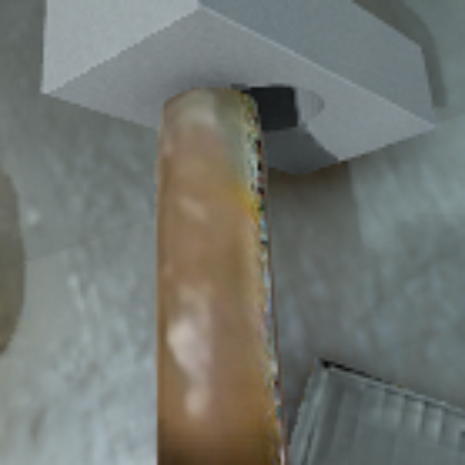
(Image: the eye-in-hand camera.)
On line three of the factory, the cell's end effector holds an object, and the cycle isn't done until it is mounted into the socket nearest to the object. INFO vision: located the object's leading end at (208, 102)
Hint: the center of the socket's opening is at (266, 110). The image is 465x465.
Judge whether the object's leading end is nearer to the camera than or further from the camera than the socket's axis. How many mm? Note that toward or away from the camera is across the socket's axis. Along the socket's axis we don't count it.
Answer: Can't tell exactly from this view: probably between 14.0 mm nearer and 4.0 mm nearer. A closer look or another angle would help.

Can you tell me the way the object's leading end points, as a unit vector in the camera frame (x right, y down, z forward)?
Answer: [-0.08, -0.88, 0.46]

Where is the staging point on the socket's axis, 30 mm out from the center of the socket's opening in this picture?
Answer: (277, 215)

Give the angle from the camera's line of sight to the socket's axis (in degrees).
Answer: 66°
